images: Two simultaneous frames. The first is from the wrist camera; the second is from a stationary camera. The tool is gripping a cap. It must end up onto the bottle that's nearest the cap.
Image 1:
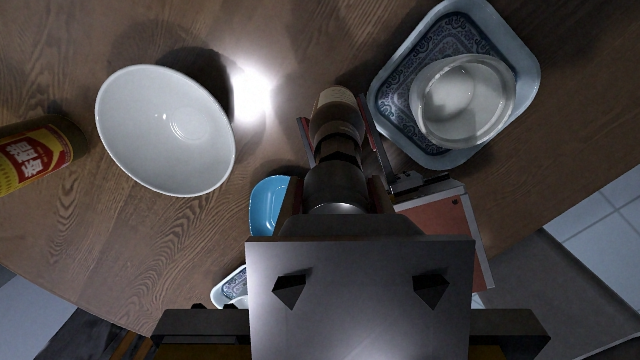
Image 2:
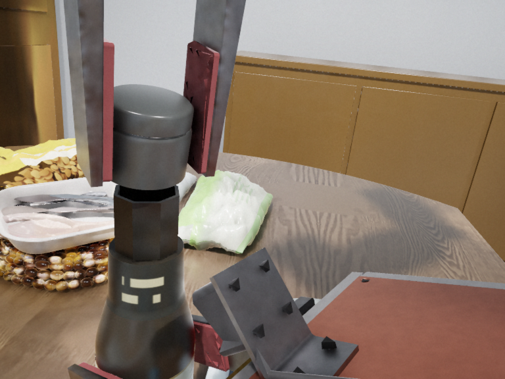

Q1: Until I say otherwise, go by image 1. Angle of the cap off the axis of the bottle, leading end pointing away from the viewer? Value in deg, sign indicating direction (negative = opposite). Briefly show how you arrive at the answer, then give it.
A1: Leading end at [334, 185]
10 mm back along its center line: [335, 199]
If it were straight, that would be at [334, 195]
The difference has a component of 3.3 px away from the viewer
At about 1.79 px/mm, that's 3.3 / 1.79 = 1.8 mm
Its rear end leans asin(1.8 / 10) = 10° that way, so its leading end points toward the viewer
So: -10

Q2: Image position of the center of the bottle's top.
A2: [338, 173]

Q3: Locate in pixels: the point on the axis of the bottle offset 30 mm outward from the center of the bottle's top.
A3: [339, 204]

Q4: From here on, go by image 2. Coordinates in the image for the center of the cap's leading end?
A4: [143, 167]

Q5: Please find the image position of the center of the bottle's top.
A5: [147, 190]

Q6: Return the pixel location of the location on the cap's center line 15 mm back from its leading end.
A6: [147, 130]

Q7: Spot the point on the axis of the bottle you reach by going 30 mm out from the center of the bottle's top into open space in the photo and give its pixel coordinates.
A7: [147, 112]

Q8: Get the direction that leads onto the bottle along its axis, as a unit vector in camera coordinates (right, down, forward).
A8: [-0.10, 0.93, 0.36]

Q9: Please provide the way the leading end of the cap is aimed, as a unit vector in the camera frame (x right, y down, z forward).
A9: [-0.21, 0.85, 0.49]

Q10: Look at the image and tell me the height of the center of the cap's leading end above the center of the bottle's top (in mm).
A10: 10.0

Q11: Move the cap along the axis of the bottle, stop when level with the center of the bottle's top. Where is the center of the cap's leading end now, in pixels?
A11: [143, 192]

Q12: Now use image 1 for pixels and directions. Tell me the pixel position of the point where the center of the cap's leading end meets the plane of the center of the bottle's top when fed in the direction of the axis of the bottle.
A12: [334, 176]

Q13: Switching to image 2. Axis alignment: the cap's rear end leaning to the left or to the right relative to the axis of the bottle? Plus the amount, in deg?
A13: 5 degrees right
